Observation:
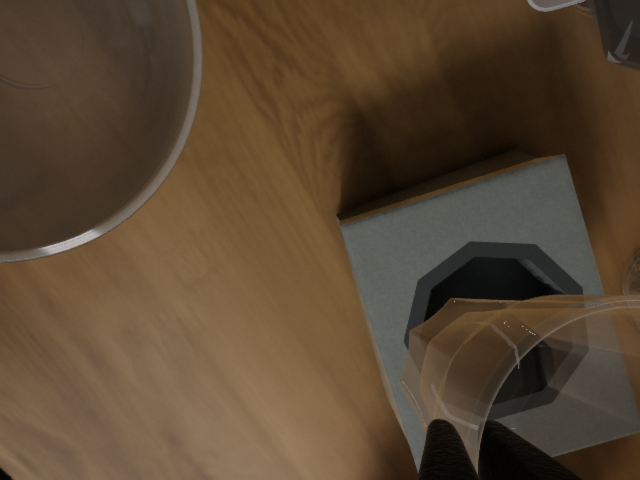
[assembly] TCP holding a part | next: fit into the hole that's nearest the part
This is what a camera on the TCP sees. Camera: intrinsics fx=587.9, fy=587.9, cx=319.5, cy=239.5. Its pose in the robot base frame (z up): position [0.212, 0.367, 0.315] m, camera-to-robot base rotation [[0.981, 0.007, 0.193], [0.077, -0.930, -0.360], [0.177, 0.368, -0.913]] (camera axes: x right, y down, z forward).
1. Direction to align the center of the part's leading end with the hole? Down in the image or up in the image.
up
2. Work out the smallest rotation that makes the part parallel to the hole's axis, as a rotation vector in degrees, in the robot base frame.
[7, -4, 3]
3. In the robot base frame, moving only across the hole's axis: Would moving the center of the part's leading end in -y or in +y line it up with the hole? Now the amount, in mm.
+y, 15.1 mm
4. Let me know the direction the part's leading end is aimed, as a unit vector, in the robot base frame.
[0.15, -0.40, -0.90]
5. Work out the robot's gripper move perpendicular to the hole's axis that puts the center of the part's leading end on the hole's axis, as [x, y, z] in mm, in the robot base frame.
[15.2, 15.1, -0.7]
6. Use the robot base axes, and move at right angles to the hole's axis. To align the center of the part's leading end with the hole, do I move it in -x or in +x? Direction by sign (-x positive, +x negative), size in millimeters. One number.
-15.2
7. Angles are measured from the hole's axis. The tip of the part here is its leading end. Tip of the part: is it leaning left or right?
Left.
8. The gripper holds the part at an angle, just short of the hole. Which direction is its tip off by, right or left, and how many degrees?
Left, 5 degrees
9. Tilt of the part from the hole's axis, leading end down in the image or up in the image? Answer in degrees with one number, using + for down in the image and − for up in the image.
7
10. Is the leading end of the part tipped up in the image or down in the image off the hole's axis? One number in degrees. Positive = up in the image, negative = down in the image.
-7
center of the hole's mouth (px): [496, 330]
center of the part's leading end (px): [472, 370]
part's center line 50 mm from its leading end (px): [512, 394]
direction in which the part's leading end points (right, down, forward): [-0.04, 0.04, 1.00]
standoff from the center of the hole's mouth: 20.2 mm
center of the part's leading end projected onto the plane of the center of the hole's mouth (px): [463, 358]
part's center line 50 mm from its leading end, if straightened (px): [502, 411]
